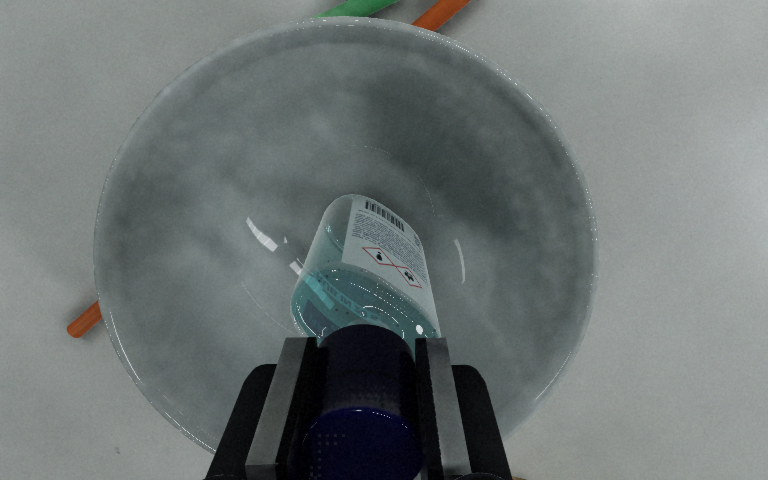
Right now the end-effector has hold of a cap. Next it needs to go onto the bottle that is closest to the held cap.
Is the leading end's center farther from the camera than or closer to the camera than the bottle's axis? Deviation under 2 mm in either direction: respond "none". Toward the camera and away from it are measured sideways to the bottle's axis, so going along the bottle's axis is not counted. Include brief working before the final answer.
Leading end at x=364, y=365, bottle at x=367, y=341
Gap along the axis ≈ 22.5 mm
Pushed straight on, it lands at x=366, y=318
Its miss has a component of 23.1 px closer to the camera
Scale that way ≈ 3.13 px/mm
Offset = 23.1 / 3.13 = 7.4 mm
=> Closer
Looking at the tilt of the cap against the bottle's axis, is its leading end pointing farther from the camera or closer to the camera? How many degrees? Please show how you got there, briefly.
If it were straight, the cap would be seen about 34° from end-on
It's seen about 40° from end-on
Its rear end leans 40 - 34 = 6° farther from the camera, so its leading end points closer to the camera
=> Closer, 6°
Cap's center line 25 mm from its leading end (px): x=360, y=452
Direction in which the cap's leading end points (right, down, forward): [-0.01, -0.44, 0.90]
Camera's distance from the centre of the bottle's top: 14.2 cm
